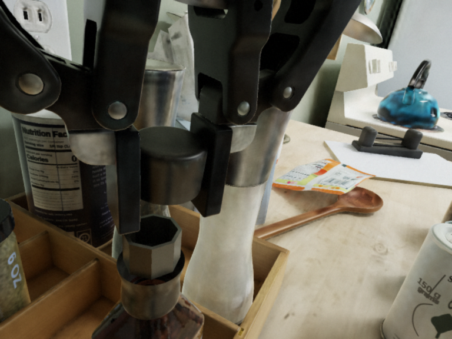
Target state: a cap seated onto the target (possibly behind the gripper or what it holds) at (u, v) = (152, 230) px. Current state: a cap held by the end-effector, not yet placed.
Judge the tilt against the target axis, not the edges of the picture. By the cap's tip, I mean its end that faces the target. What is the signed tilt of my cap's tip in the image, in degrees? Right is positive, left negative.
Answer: -2°
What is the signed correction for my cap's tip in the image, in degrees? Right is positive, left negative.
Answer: 2°
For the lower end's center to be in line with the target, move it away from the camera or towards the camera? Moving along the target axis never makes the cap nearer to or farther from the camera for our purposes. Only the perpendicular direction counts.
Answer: towards
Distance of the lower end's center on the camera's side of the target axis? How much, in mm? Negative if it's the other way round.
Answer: -6
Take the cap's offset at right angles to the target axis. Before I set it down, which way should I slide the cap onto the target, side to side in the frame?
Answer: Left
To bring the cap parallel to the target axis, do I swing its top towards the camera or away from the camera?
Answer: away
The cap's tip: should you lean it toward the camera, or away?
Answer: toward
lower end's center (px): (165,183)
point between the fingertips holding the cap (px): (165,210)
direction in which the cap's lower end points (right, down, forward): [-0.17, 0.86, 0.48]
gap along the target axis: 17 mm
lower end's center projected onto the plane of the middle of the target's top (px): (164,220)
